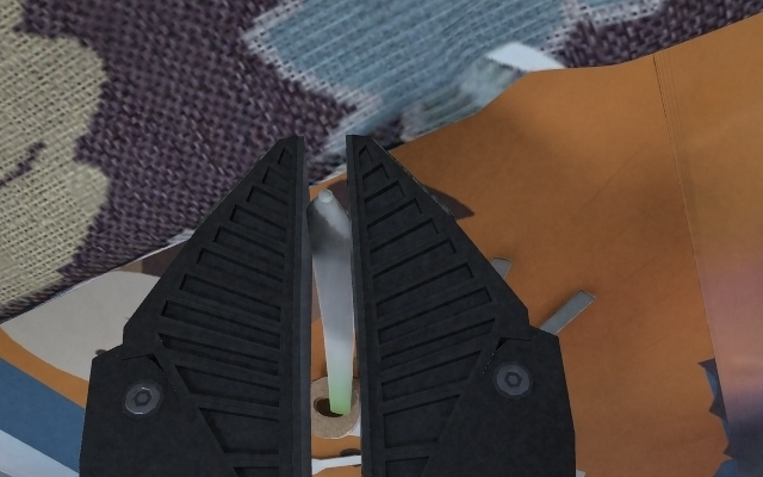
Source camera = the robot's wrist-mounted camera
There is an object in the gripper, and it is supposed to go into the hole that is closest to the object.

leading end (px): (340, 411)
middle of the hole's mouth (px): (329, 407)
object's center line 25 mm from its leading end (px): (339, 399)
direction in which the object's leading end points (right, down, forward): [-0.04, 0.41, 0.91]
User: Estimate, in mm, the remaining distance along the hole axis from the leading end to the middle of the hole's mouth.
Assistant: Unclear when looking along the axis: about 0 to 28 mm. A look from the side would settle it.
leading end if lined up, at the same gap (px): (329, 406)
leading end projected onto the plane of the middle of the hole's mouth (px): (340, 411)
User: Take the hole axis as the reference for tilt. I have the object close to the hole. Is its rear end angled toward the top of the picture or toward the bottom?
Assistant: Top
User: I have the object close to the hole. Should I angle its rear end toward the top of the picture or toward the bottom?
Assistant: Bottom
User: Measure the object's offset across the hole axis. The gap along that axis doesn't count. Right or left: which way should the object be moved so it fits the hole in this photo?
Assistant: left
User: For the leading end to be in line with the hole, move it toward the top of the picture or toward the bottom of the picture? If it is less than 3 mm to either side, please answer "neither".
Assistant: neither
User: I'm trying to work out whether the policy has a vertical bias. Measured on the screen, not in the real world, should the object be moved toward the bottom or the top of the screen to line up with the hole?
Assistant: Top
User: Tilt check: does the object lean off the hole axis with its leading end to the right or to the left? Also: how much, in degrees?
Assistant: 2° left
